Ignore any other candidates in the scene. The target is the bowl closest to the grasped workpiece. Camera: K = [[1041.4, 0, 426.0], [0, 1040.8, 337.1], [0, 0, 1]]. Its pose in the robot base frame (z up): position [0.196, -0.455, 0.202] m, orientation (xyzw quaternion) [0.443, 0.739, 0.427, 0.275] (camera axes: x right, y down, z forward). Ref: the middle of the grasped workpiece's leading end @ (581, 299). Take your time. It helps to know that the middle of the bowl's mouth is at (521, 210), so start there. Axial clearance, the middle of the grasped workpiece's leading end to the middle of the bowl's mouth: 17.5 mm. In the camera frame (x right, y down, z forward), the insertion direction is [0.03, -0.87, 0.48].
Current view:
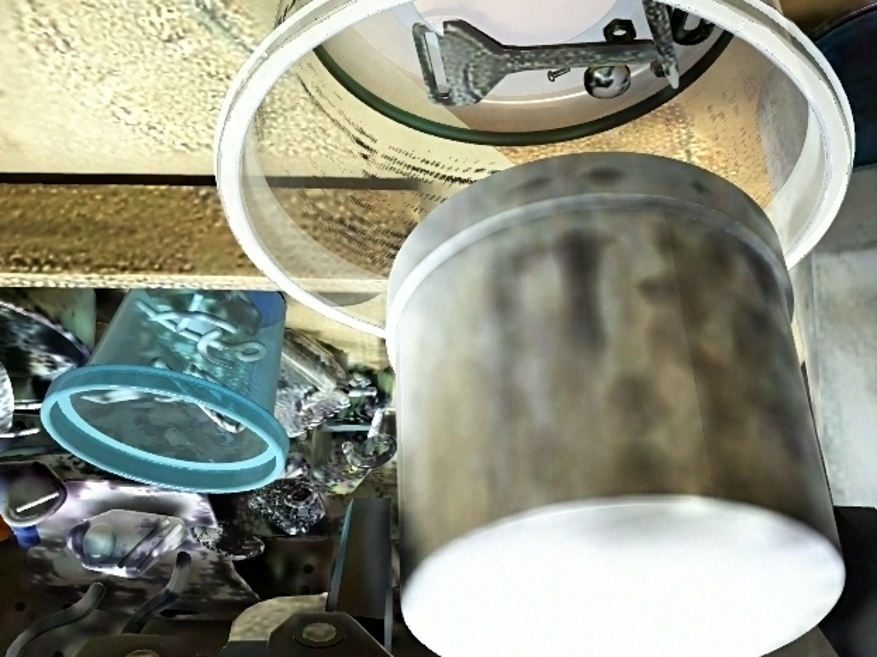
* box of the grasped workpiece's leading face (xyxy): [387, 151, 782, 410]
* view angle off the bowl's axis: 54 degrees
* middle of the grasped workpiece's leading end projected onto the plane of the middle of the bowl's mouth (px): (577, 220)
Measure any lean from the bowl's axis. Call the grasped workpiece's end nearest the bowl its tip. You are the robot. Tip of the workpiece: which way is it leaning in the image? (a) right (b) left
b
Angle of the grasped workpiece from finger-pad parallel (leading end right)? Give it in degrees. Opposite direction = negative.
-1
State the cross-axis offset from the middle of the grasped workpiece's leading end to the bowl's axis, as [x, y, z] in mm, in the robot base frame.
[2.5, -10.8, 0.0]
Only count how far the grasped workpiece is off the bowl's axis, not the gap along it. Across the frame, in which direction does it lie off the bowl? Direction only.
right
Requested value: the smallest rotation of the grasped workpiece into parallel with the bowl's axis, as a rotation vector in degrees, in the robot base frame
[-3, 9, 0]
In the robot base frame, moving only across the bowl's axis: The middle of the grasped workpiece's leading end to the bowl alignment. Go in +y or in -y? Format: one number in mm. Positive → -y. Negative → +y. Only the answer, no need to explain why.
11
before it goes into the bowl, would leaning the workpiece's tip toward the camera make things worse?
no
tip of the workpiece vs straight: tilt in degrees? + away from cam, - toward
+9°
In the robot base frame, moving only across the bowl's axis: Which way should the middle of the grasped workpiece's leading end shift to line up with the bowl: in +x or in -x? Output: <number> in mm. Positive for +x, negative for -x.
2
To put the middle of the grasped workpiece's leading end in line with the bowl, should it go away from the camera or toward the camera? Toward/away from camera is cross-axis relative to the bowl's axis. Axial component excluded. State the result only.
toward
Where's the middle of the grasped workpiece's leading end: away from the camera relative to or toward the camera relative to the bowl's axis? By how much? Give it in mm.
4 mm away
